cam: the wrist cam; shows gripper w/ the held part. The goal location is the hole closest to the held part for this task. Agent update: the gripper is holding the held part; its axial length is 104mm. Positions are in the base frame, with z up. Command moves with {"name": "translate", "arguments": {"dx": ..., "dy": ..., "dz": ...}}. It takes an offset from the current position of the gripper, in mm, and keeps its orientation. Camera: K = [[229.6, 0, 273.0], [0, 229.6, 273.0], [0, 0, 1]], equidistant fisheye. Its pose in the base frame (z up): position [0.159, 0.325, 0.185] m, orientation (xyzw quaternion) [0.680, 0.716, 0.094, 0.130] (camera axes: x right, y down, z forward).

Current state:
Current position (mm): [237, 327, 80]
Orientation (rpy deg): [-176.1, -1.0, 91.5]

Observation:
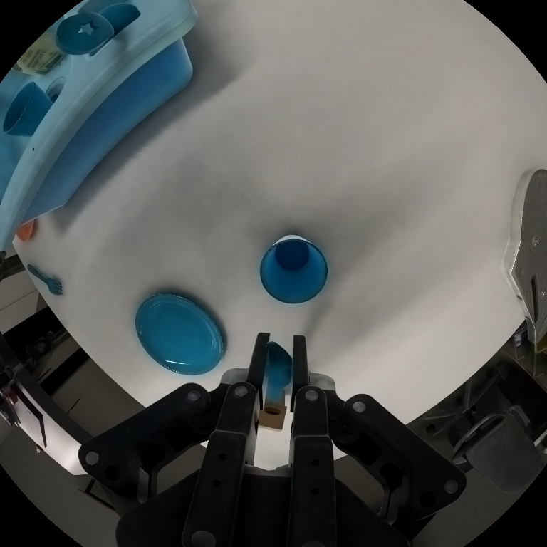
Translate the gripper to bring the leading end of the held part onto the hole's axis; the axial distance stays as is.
{"name": "translate", "arguments": {"dx": 4, "dy": -1, "dz": 8}}

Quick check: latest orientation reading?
[-176.1, -1.0, 91.5]

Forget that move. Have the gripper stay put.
{"name": "translate", "arguments": {"dx": 0, "dy": 0, "dz": 0}}
